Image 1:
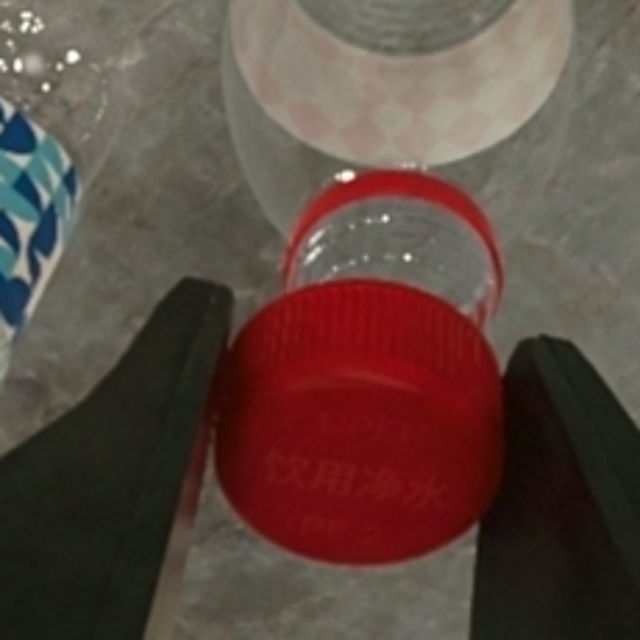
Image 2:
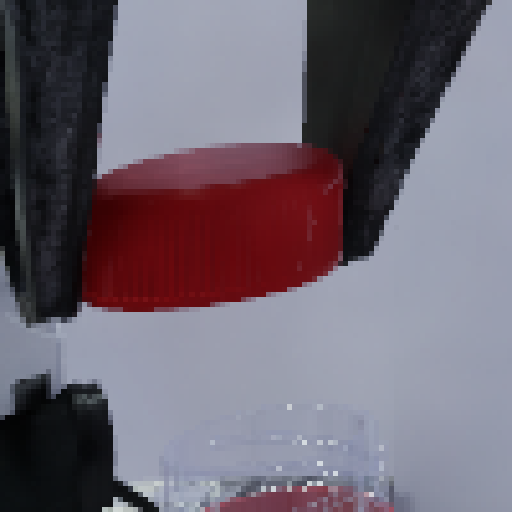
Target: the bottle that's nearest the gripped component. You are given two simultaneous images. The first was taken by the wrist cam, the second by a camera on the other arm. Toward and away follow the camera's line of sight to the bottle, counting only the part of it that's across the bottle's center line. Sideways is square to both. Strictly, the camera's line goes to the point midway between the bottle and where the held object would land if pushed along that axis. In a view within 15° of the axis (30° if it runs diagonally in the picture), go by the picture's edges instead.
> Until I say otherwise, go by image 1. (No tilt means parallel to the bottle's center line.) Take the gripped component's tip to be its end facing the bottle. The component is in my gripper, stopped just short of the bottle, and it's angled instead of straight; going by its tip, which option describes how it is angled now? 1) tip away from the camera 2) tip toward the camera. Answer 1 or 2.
2

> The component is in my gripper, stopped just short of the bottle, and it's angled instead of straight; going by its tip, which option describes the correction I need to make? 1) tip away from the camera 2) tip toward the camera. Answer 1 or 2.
1

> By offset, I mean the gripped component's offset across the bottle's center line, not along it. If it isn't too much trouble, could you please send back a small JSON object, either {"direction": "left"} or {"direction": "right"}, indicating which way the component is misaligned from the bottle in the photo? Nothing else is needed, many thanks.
{"direction": "left"}

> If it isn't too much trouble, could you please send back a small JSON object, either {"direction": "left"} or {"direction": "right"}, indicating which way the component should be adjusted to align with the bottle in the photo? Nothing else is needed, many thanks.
{"direction": "right"}

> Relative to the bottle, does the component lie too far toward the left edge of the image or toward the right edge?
It lies too far toward the left edge.

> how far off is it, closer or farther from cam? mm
closer, 7.6 mm
